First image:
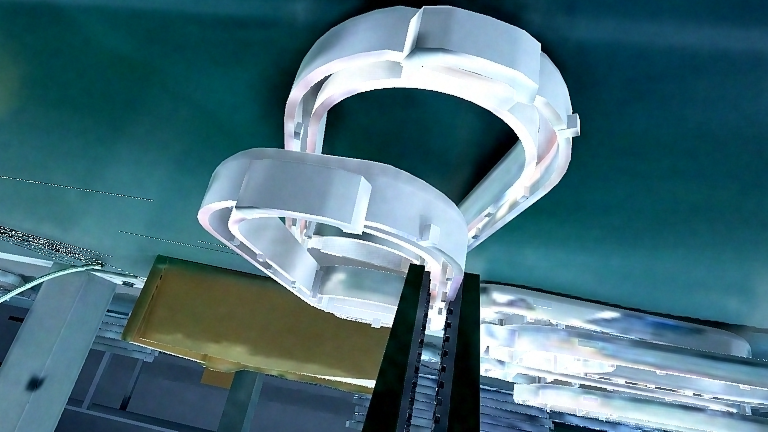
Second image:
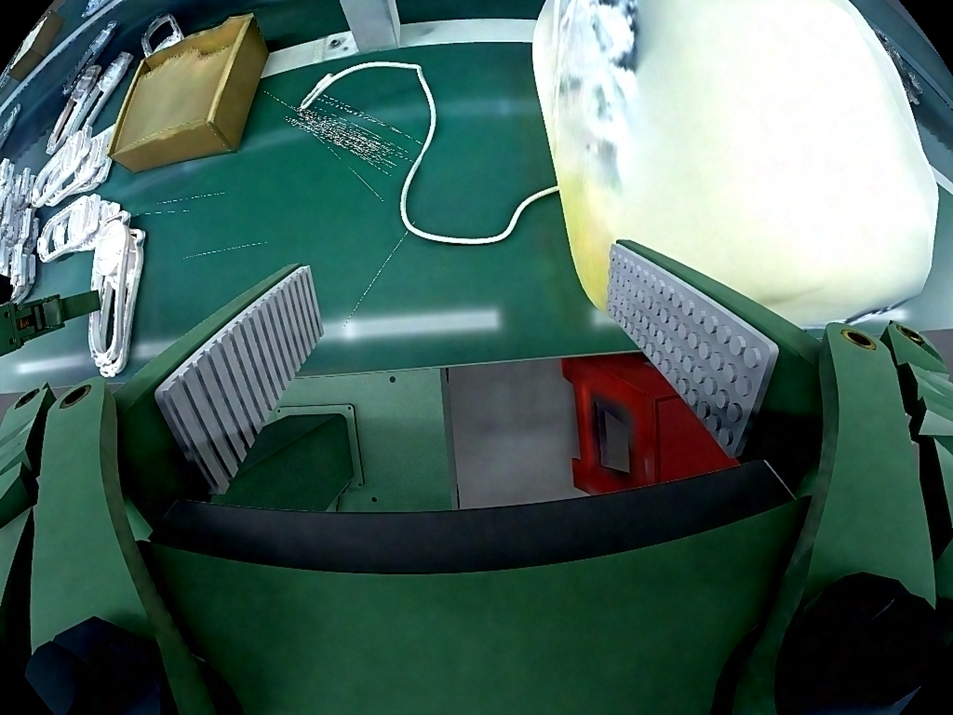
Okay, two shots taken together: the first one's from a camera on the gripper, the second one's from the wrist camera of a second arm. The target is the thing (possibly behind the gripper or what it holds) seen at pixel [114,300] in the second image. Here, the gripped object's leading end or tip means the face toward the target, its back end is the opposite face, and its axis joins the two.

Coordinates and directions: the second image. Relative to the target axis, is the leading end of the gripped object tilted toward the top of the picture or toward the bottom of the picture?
Down
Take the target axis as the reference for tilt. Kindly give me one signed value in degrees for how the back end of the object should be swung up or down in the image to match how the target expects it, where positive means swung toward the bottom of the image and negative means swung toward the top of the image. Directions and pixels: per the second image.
+3.6°
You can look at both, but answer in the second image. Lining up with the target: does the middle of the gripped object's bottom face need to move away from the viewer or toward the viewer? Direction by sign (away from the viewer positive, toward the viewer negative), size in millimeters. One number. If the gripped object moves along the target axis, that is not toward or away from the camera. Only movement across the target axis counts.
1
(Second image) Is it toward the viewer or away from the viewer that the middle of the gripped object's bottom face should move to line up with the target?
Away
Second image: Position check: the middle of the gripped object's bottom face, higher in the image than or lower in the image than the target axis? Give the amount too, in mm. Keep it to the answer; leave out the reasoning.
Higher, 11 mm
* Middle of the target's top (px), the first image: (375, 234)
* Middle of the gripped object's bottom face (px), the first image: (367, 258)
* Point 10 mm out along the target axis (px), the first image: (369, 261)
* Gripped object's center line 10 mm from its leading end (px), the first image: (362, 285)
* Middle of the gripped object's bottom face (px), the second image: (112, 290)
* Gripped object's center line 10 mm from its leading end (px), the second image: (106, 288)
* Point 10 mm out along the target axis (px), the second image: (108, 299)
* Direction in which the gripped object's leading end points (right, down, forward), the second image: [-0.02, 0.01, 1.00]
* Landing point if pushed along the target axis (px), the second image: (115, 290)
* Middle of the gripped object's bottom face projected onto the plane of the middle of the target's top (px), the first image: (370, 244)
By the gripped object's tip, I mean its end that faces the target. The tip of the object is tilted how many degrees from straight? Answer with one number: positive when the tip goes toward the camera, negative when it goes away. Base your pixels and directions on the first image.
+3.6°
